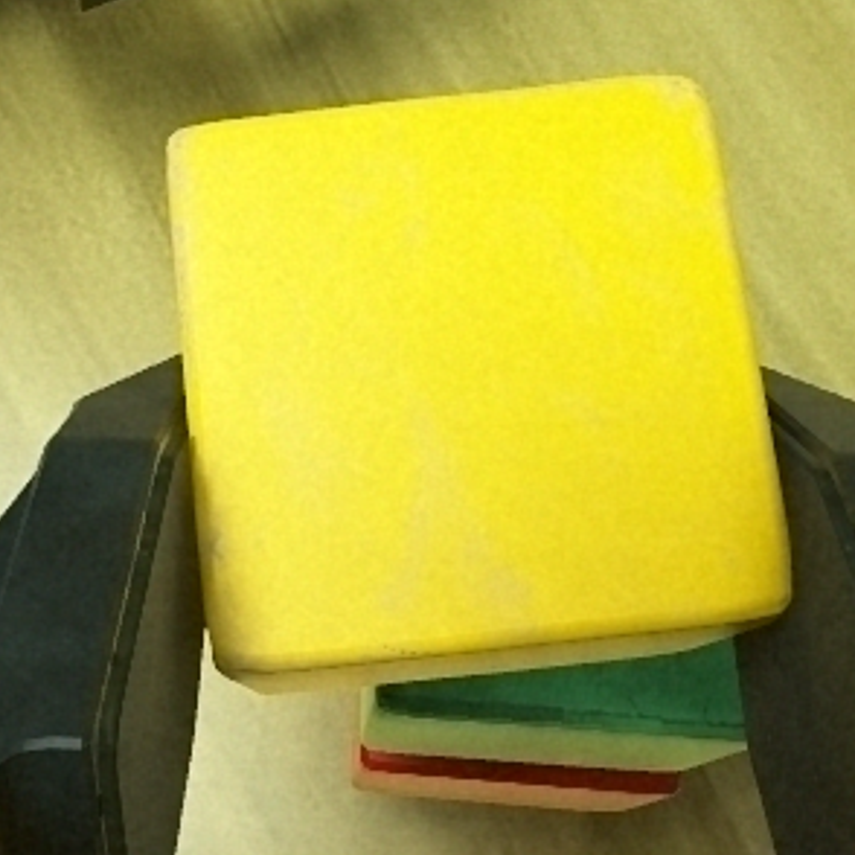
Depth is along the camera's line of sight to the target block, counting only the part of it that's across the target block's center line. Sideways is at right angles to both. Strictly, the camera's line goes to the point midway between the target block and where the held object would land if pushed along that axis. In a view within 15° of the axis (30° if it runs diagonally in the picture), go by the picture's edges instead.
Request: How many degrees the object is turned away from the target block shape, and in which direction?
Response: 9.8° counterclockwise
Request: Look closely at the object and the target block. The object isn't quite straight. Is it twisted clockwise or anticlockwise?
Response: anticlockwise
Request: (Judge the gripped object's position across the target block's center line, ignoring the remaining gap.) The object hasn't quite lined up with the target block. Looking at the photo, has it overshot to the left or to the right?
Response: It has overshot to the left.
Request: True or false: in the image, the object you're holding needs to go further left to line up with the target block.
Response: False
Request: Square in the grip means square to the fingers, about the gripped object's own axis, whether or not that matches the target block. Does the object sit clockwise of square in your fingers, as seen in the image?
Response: No
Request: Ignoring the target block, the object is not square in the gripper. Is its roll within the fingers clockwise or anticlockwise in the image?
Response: Anticlockwise
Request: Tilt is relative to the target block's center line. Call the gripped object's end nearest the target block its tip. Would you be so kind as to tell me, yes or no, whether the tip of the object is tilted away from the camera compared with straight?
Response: Yes
